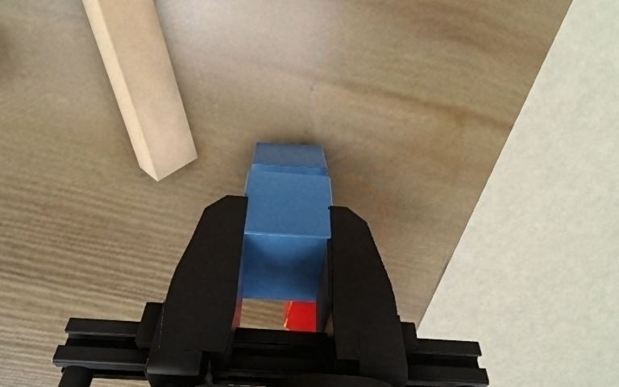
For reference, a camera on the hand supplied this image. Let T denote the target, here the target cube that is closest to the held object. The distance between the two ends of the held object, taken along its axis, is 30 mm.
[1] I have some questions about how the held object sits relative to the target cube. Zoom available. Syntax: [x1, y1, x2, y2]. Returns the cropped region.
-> [200, 90, 420, 310]
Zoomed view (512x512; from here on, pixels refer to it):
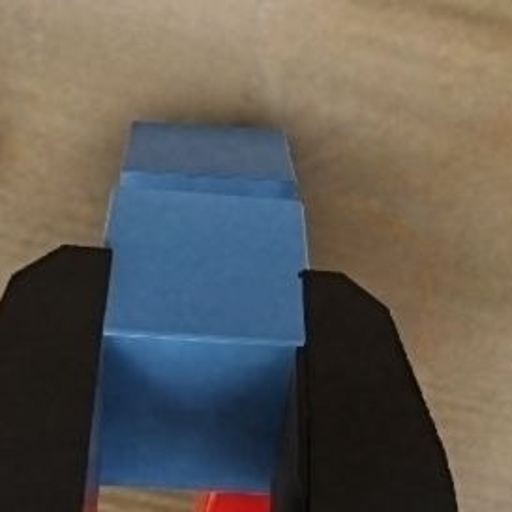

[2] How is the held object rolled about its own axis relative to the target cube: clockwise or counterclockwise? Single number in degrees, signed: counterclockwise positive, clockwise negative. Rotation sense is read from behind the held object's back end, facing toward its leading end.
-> -1

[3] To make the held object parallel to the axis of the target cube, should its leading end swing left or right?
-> Left

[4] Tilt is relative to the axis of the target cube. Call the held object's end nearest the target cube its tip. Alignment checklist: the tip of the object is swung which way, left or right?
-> right

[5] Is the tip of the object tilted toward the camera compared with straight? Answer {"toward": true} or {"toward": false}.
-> {"toward": true}

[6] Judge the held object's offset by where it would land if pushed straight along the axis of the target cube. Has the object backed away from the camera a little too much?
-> No

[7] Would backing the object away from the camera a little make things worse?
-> No

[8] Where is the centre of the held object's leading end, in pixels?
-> [201, 269]

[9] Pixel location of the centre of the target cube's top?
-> [204, 259]

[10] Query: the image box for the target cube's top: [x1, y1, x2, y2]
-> [115, 170, 298, 340]

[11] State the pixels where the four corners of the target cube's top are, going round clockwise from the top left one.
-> [119, 170], [298, 180], [281, 340], [115, 333]

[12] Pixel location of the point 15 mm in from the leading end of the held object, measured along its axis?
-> [198, 338]

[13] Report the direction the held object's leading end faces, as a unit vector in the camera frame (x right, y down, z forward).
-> [-0.01, -0.61, 0.79]

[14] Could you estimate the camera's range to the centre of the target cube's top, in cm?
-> 16.6 cm

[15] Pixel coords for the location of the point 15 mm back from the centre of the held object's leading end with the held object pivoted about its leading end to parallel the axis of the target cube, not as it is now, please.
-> [201, 316]

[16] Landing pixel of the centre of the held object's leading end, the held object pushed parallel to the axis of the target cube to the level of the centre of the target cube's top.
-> [201, 222]
